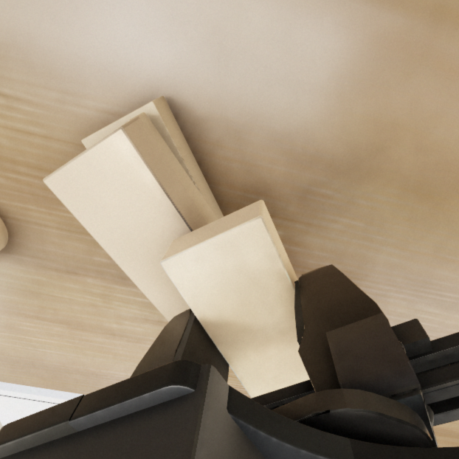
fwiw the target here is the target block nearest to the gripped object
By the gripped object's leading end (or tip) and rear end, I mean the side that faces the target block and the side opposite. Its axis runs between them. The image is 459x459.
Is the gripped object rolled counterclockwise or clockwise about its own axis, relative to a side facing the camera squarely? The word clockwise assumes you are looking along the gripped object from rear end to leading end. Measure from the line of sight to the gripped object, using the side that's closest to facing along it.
counterclockwise
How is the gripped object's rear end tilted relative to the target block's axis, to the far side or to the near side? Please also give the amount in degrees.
5.0 deg to the near side
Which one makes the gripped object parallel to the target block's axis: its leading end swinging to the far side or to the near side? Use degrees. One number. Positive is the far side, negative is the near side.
-5.0
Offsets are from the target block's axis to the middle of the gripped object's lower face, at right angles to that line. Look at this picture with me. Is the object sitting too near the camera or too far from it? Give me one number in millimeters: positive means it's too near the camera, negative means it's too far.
-5.8 mm
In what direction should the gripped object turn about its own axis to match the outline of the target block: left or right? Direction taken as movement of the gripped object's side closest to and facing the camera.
left
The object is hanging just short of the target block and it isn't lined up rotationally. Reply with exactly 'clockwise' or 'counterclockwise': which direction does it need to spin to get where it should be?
counterclockwise
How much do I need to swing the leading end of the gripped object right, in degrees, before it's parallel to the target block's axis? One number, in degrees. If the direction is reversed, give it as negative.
-1.7
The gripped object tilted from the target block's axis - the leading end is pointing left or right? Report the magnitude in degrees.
1.7 deg right
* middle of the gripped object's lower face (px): (258, 301)
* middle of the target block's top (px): (150, 245)
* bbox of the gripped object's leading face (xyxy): [171, 198, 329, 373]
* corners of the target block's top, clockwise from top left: (41, 180), (122, 125), (237, 296), (168, 323)
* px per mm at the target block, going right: 3.3
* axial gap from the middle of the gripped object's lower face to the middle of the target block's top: 6.0 mm
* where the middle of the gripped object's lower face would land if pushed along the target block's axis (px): (258, 290)
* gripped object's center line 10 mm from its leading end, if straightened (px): (257, 321)
